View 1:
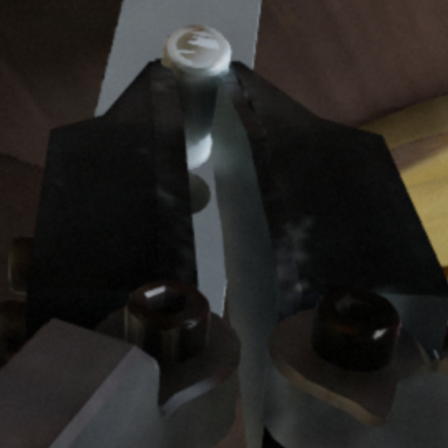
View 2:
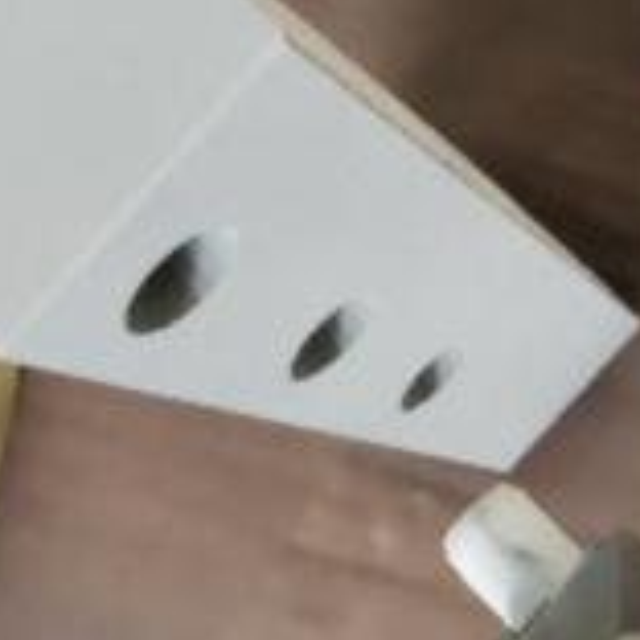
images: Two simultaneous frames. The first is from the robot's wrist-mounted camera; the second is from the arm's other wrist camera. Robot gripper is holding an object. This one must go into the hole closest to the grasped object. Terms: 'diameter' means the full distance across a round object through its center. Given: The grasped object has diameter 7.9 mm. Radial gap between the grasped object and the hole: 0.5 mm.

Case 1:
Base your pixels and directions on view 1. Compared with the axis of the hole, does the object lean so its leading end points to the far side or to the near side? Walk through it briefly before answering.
If it were straight, the object would be seen about 43° from end-on
It's seen about 39° from end-on
Its tail end leans 43 - 39 = 4° to the near side, so its leading end points to the far side
So: Far side

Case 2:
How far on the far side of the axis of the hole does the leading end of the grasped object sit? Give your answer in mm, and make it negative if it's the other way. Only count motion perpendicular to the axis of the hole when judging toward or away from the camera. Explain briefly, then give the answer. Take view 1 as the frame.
View 1: leading end at [184, 151], hole at [180, 192]
View 2: leading end at [477, 517], hole at [333, 338]
Let g be the gap along the axis, d the offset away from view 1's camera, and s the offset to the right in view 1
s ≈ -0.2 mm
In view 1 it looks 5.4 mm out along the axis: 0.65 g + 0.76 d = 5.4
In view 2 it looks 15.5 mm out along the axis: 0.95 g + 0.32 d + 0.06 s = 15.5
Solving: g = 19.6 mm, d = -9.6 mm
So: -9.6
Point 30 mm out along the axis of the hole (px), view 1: [198, 41]
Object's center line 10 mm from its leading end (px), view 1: [190, 100]
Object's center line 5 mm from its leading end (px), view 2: [528, 570]
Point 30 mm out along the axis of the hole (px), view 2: [615, 622]
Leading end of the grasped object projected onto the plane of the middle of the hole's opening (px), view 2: [286, 323]
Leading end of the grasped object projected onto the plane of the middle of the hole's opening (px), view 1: [173, 243]
